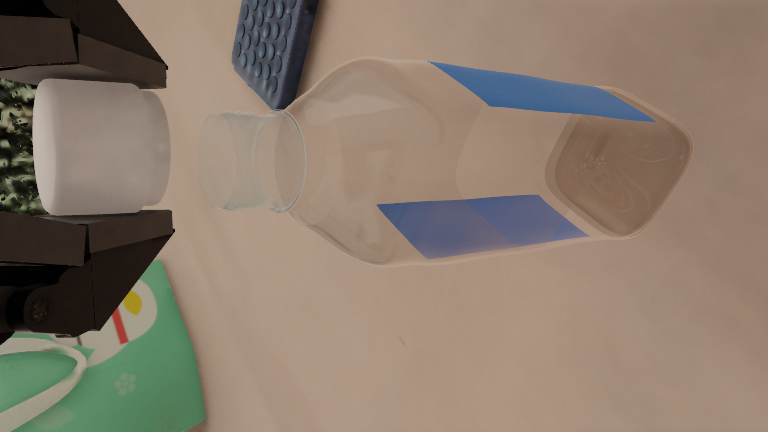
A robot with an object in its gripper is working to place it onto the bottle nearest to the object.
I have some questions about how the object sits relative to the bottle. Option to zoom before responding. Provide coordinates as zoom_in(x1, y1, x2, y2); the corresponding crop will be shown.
zoom_in(0, 0, 340, 340)
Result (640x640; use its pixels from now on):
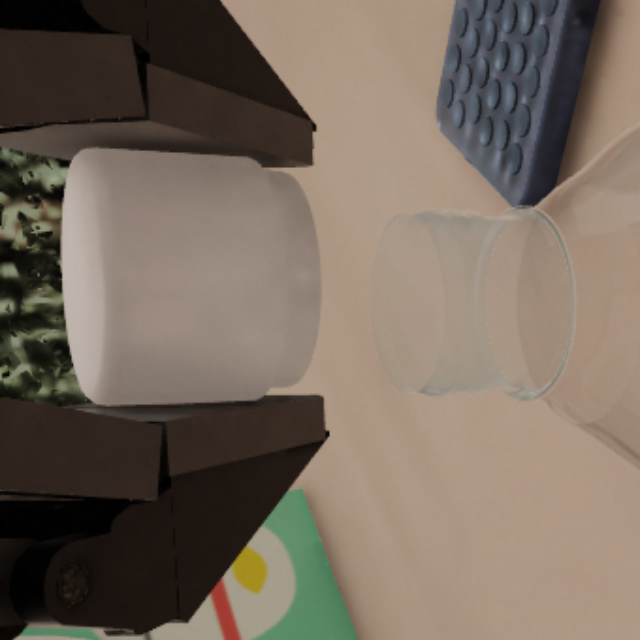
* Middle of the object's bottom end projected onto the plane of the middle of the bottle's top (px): [399, 281]
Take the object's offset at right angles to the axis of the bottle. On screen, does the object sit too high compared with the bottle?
Yes
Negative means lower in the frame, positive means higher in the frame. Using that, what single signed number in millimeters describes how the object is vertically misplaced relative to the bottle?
+3.2 mm
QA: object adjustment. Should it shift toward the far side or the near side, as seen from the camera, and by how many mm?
Near side, 6.7 mm
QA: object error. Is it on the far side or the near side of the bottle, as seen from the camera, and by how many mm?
Far side, 6.7 mm
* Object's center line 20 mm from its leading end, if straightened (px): [122, 278]
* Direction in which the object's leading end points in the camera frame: [0.78, -0.06, 0.62]
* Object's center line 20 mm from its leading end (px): [121, 278]
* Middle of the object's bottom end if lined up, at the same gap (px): [303, 304]
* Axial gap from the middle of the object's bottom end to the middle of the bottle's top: 16.2 mm
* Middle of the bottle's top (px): [419, 304]
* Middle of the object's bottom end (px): [285, 280]
